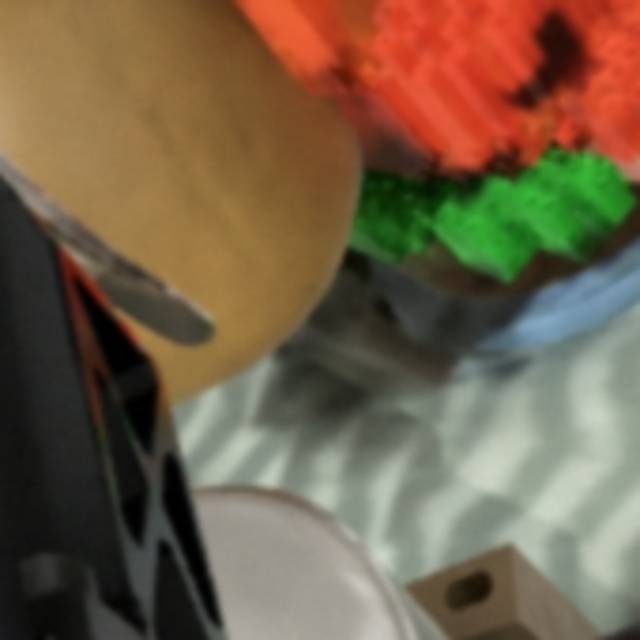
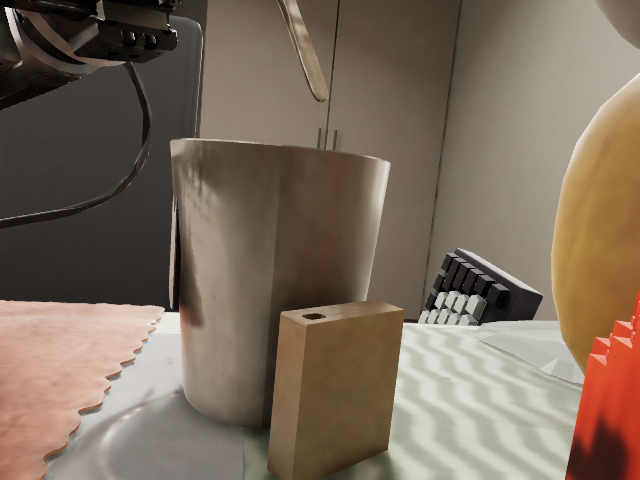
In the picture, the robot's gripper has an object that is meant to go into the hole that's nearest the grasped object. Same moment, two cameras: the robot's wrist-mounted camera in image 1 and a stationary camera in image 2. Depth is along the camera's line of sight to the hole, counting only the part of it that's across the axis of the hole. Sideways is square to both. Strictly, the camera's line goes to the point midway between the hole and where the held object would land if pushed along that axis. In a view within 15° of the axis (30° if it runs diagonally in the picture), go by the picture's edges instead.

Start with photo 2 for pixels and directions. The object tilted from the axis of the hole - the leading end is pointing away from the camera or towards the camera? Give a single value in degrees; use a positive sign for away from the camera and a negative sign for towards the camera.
-14
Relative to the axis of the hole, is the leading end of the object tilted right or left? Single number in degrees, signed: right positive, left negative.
24
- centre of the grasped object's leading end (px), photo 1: (203, 337)
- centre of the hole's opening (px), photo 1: (468, 590)
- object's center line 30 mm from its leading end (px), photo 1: (92, 262)
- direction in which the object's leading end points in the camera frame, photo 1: [0.45, 0.27, 0.85]
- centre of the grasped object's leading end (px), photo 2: (322, 100)
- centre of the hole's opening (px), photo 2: (314, 316)
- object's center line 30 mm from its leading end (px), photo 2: (290, 11)
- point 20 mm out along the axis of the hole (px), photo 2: (320, 253)
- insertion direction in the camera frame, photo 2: [-0.10, 0.99, 0.13]
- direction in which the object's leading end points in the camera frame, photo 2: [0.33, 0.94, -0.11]
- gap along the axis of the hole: 65.4 mm
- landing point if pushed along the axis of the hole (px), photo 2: (302, 314)
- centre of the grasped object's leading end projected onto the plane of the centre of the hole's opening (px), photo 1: (483, 603)
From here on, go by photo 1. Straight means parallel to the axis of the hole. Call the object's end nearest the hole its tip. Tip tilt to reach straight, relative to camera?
28° toward the camera.
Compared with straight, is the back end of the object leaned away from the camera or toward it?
Toward the camera
